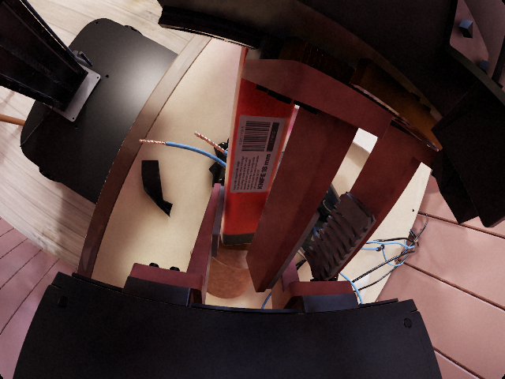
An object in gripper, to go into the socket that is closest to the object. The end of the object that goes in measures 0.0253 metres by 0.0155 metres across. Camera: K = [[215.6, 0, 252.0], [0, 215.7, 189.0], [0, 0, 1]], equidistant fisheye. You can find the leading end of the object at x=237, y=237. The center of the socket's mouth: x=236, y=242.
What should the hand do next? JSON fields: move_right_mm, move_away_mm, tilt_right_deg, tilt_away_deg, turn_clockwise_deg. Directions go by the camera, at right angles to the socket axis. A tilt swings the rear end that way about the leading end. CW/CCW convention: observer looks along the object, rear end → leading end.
{"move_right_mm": 0.8, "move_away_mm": -1.6, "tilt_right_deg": 6, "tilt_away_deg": 15, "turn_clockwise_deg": 2}

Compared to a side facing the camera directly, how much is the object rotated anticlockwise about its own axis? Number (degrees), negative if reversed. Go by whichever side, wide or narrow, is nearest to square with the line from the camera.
19

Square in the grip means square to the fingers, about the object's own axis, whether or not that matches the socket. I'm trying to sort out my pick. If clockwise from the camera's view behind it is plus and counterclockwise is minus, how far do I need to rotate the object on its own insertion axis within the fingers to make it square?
13°

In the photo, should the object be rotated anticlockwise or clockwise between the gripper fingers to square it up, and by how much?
It should be rotated 13° clockwise between the fingers.

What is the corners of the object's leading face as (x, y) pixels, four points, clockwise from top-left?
x=220, y=230, x=250, y=228, x=254, y=243, x=222, y=246

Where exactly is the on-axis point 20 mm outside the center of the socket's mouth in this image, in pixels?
x=244, y=223

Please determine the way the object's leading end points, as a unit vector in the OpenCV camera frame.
[-0.16, 0.72, 0.67]

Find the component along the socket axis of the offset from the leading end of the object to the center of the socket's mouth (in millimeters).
3.6 mm

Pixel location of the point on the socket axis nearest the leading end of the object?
x=237, y=239

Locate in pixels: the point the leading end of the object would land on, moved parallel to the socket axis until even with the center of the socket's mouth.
x=235, y=240

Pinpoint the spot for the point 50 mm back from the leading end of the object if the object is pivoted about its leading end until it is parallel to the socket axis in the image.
x=259, y=182
